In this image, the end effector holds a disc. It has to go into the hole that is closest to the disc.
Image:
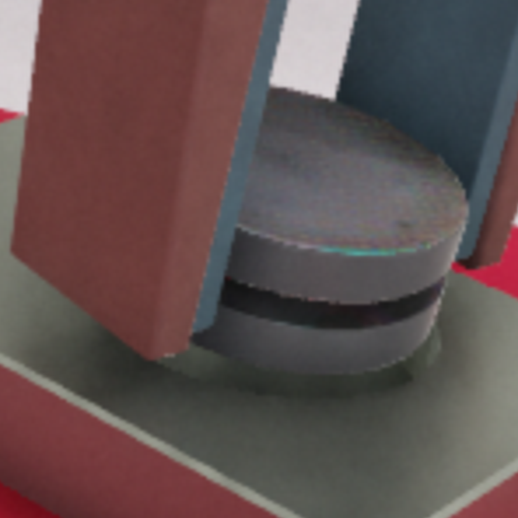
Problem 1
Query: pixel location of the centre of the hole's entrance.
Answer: (264, 307)
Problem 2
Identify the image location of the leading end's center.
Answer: (264, 278)
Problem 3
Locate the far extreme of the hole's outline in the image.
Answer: (277, 235)
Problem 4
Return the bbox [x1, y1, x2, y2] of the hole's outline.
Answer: [87, 229, 440, 398]
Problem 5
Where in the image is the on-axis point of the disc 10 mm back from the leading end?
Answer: (289, 187)
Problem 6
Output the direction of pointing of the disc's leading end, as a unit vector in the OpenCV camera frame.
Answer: [-0.22, 0.88, 0.43]
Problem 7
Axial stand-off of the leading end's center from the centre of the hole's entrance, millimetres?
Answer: 2.9 mm
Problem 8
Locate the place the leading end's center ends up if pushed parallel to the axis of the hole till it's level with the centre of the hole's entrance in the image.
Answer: (259, 304)
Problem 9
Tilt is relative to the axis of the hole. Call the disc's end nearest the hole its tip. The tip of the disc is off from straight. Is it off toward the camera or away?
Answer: away
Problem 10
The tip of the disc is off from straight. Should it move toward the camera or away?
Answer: toward
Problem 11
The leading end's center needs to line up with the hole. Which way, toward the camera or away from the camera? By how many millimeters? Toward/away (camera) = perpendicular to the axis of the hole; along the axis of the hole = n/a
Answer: toward, 0.4 mm
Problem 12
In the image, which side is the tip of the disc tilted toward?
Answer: Left
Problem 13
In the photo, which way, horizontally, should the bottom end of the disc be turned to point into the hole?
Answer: Right
